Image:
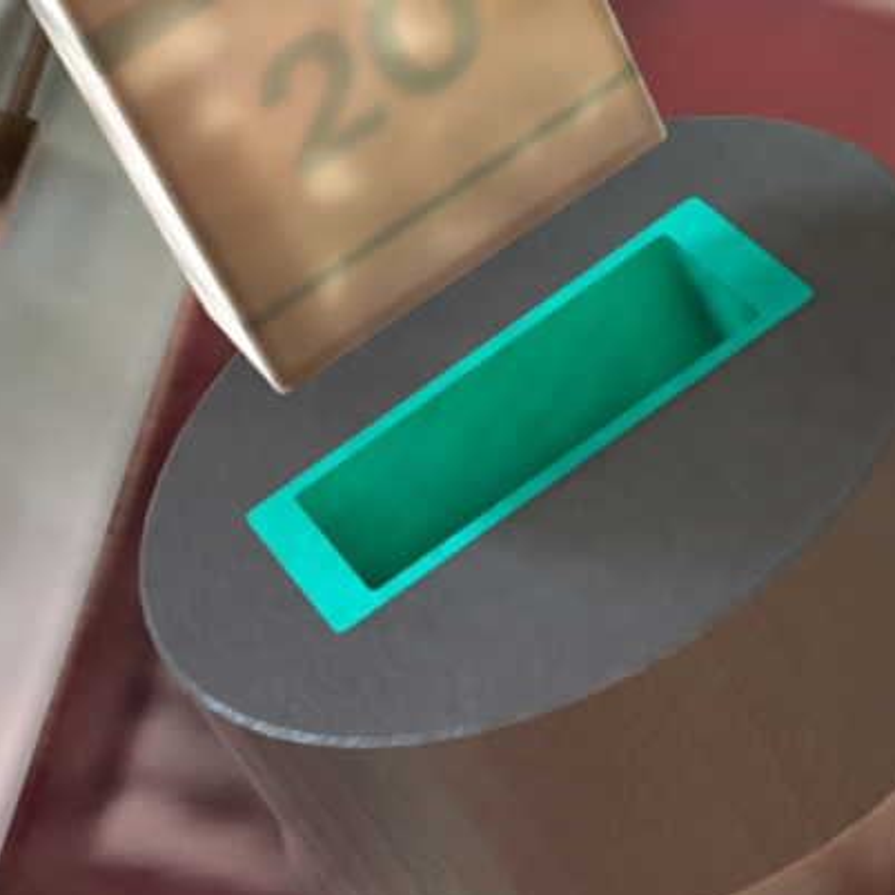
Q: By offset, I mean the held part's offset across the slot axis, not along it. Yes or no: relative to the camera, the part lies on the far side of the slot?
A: Yes
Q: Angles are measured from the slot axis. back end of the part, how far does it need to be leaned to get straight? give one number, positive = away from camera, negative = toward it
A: +2°
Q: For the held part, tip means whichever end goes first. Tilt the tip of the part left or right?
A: Right
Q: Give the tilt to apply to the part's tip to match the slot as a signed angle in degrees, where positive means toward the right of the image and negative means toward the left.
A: +3°
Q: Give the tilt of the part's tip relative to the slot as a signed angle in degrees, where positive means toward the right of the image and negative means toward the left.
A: -3°
